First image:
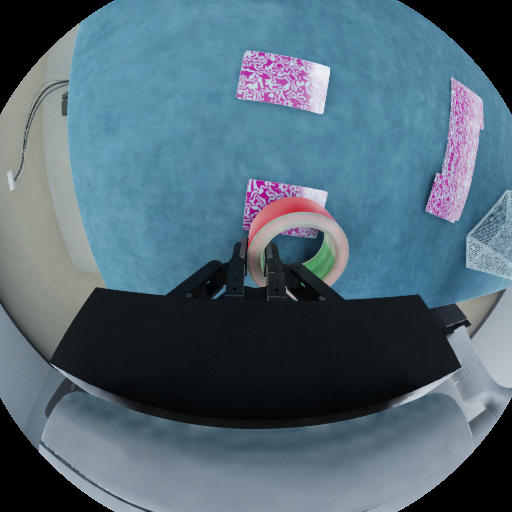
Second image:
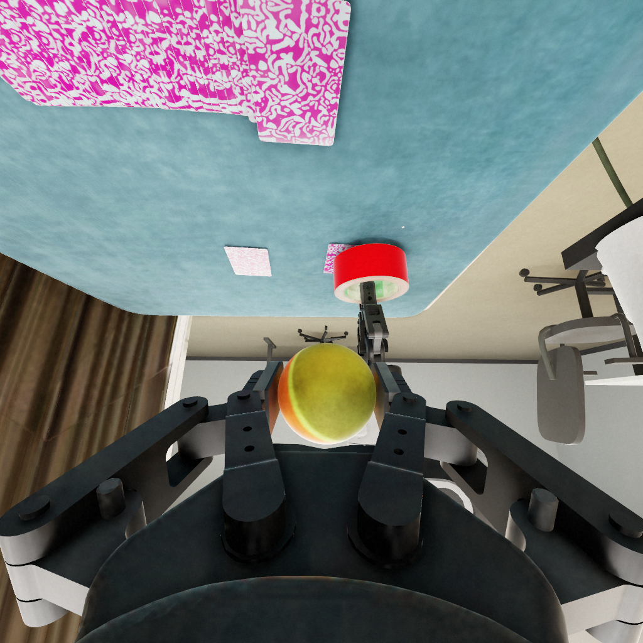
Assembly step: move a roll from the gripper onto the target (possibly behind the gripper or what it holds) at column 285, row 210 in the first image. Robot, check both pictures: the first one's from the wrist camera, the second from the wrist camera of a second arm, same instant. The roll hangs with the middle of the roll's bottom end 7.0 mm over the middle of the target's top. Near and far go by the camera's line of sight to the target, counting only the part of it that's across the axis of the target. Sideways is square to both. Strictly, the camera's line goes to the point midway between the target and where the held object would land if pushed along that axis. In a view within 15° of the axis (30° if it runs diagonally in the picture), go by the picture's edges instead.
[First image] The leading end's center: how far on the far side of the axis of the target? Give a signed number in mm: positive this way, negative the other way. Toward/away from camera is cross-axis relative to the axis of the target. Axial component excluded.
+33.0

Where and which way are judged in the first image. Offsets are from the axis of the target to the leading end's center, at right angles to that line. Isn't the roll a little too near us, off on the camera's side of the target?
No

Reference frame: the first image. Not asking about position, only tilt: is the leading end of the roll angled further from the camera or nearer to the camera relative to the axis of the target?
nearer

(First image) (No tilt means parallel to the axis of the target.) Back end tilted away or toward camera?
away

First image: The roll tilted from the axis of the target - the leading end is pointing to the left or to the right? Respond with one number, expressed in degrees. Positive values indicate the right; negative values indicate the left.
+2

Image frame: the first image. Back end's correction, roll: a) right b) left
a
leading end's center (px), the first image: (292, 239)
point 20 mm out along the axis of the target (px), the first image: (287, 216)
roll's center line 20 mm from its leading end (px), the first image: (295, 248)
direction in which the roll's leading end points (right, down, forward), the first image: [0.01, -0.55, 0.84]
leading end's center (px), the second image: (368, 261)
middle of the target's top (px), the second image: (345, 260)
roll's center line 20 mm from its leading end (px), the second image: (369, 274)
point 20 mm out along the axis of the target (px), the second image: (345, 273)
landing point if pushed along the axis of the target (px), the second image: (368, 257)
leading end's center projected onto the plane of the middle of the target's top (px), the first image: (291, 236)

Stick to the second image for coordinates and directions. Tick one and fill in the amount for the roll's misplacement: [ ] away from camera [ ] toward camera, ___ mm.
Toward camera, 7.5 mm

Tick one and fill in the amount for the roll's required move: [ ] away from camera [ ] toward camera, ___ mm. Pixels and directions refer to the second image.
Away from camera, 7.5 mm
